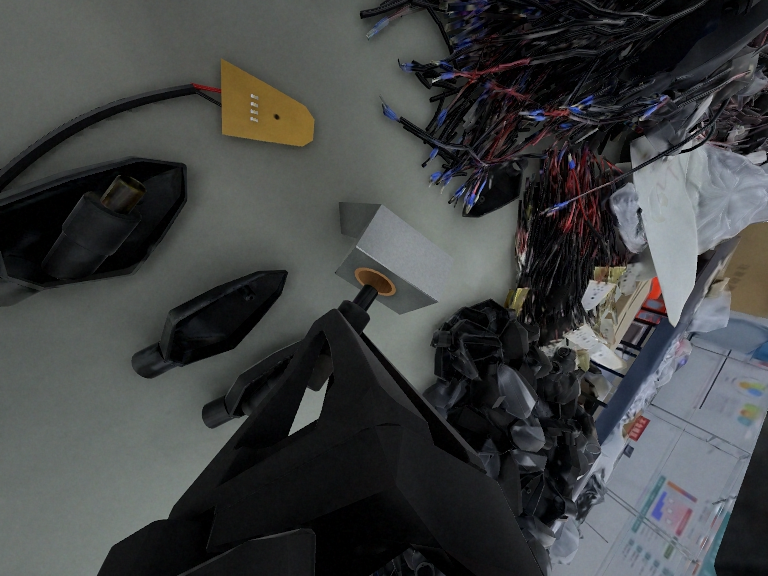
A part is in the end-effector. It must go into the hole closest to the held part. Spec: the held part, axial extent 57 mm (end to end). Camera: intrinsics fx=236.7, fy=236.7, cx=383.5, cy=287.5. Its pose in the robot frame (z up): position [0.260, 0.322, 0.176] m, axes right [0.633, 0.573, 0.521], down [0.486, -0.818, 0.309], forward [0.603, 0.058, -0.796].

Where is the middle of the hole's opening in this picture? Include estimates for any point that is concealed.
(374, 282)
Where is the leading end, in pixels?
(371, 288)
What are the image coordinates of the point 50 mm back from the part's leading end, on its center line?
(314, 370)
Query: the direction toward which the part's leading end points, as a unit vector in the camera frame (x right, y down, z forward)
[0.53, -0.78, 0.35]
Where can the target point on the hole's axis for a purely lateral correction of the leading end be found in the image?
(370, 290)
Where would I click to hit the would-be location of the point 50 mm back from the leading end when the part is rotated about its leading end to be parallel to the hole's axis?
(325, 377)
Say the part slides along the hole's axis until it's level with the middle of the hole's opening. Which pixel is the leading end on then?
(375, 280)
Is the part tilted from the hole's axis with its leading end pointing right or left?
Right
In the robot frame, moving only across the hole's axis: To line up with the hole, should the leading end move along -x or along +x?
+x
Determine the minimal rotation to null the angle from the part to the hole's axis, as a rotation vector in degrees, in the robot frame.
[-9, 2, 2]
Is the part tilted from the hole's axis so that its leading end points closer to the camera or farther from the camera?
Closer
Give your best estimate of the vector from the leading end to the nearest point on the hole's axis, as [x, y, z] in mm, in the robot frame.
[1.4, -1.0, -1.9]
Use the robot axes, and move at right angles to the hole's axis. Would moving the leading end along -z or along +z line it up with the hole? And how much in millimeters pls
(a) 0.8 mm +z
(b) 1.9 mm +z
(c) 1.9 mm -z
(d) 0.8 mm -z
c
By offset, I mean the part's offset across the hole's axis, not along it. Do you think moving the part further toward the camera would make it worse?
Yes
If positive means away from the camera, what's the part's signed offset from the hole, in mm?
-2.6 mm
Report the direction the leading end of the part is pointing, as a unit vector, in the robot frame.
[0.16, 0.96, -0.24]
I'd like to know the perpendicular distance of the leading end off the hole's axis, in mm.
2.6 mm
